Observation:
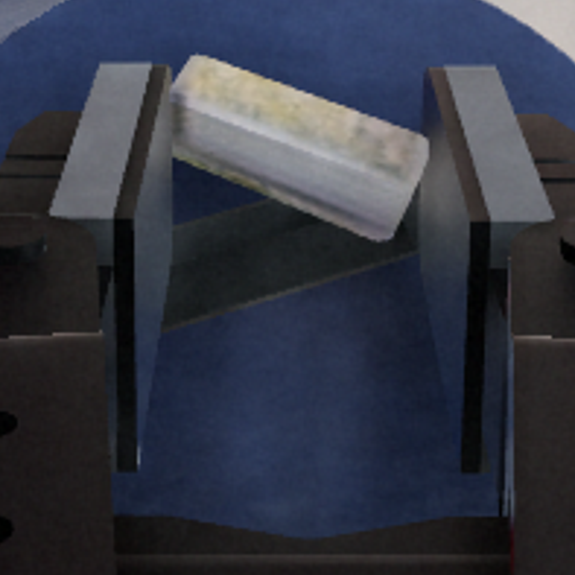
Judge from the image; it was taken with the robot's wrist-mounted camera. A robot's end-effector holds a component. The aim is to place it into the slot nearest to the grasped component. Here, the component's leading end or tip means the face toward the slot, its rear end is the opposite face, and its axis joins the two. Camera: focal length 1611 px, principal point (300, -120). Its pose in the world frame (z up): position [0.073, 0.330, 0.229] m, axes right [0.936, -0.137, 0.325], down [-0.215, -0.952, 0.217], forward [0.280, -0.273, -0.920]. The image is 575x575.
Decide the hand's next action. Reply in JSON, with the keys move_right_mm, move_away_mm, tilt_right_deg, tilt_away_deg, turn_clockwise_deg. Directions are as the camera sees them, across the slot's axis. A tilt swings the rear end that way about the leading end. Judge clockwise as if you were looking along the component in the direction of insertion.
{"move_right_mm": 0.0, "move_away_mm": -0.1, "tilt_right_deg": 0, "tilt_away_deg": 0, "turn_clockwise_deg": -44}
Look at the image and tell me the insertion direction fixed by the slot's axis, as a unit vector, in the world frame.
[0.00, -0.87, -0.49]
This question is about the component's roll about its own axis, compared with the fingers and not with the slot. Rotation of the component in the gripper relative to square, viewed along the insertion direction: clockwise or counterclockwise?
Clockwise
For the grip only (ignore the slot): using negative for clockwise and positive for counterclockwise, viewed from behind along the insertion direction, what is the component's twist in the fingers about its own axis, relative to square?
-24°
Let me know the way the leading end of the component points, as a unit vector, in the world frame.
[0.00, -0.87, -0.49]
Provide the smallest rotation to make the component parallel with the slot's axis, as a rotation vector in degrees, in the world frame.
[0, 0, 0]
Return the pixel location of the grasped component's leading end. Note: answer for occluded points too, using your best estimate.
(286, 182)
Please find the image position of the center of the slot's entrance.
(283, 243)
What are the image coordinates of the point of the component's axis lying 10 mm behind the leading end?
(290, 121)
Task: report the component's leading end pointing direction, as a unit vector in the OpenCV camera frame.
[-0.04, 0.72, 0.69]
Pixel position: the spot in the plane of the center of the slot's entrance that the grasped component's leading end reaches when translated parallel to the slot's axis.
(283, 242)
